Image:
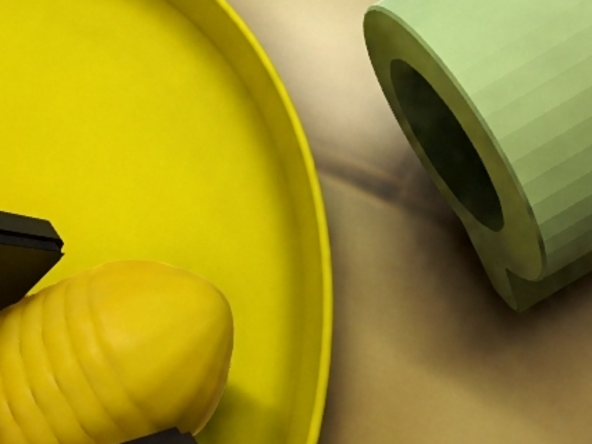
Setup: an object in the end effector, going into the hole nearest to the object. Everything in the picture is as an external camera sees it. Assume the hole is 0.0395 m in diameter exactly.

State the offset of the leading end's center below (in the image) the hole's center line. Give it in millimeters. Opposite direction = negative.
+4

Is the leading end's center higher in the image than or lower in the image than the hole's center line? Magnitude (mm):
4 mm lower

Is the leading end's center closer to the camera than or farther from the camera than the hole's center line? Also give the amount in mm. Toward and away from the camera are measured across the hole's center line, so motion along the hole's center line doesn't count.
7 mm closer

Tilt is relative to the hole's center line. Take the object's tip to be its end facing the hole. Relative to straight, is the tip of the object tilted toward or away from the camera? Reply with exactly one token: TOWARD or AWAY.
TOWARD

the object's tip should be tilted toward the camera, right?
no

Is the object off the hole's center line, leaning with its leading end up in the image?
yes
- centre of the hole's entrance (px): [442, 145]
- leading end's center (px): [224, 299]
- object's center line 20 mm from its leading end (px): [135, 355]
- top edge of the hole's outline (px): [390, 61]
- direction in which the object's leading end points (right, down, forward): [0.84, -0.53, -0.06]
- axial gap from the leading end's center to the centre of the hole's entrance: 51 mm
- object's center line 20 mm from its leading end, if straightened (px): [131, 354]
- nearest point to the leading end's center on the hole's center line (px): [218, 276]
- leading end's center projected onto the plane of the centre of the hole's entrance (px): [462, 160]
